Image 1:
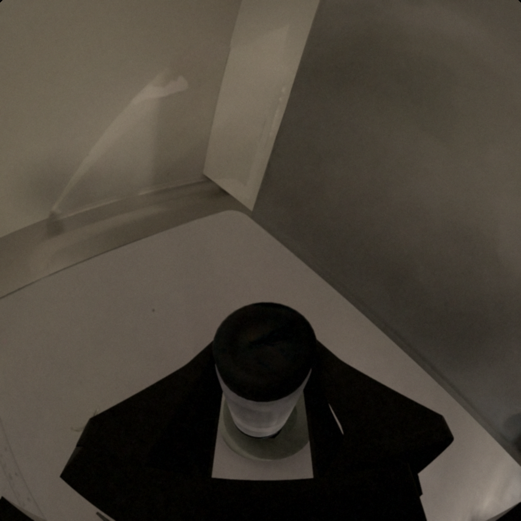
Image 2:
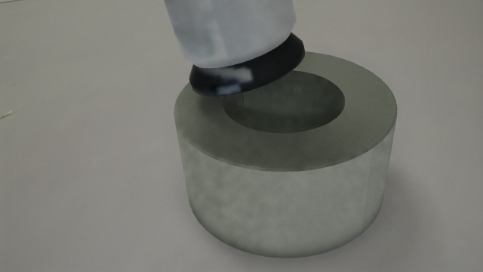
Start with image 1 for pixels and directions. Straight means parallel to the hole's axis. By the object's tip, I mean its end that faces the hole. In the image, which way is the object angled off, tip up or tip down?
Tip up

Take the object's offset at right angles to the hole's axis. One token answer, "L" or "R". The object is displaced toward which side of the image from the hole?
L

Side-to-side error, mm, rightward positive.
-13 mm

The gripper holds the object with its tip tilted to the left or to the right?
The tip is tilted to the right.

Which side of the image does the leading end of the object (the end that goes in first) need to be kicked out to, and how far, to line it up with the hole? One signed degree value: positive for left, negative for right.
15.3°

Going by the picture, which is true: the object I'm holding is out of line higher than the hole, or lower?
lower

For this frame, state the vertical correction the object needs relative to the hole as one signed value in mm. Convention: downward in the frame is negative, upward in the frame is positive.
+3 mm
